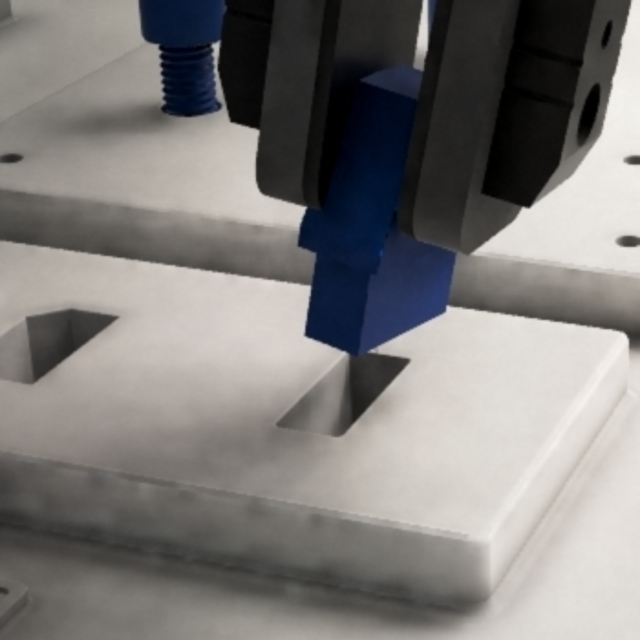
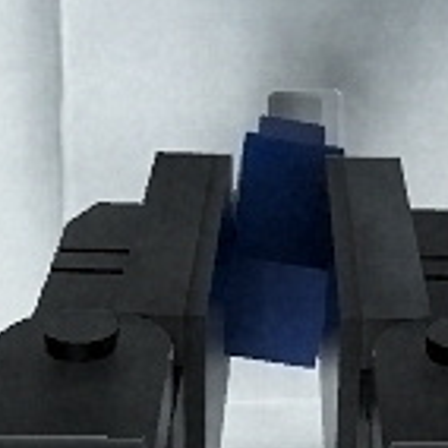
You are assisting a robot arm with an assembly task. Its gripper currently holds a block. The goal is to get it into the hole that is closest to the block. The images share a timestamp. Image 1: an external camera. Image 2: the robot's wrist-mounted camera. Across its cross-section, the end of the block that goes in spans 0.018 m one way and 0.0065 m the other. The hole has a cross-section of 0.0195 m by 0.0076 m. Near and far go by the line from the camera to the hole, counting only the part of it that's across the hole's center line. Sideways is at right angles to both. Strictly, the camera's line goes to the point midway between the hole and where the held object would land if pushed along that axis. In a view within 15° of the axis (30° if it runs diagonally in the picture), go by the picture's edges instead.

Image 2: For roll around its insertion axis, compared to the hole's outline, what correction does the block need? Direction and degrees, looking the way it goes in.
Counterclockwise 9.1°
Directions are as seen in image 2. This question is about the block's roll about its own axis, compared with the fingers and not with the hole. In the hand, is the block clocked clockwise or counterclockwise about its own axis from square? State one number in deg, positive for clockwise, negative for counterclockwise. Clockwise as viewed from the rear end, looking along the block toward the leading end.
+8.8
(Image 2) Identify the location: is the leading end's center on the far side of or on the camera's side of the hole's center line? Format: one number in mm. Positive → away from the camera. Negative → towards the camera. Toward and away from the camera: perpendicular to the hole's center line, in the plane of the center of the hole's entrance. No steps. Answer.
-2
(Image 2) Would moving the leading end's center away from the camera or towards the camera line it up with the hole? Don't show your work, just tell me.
Away
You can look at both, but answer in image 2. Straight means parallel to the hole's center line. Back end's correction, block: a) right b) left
a
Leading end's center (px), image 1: (377, 323)
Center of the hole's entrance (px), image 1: (345, 390)
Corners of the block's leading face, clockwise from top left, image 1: (303, 335), (395, 292), (446, 311), (357, 356)
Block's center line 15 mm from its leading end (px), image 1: (399, 188)
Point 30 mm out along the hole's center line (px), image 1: (333, 123)
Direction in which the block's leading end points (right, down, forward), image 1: [-0.19, 0.90, 0.40]
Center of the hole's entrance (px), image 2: (303, 182)
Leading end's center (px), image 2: (277, 204)
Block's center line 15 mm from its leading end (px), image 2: (275, 262)
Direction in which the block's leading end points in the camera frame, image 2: [-0.04, -0.39, 0.92]
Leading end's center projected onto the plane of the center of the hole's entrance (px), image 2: (265, 182)
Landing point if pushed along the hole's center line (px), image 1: (379, 396)
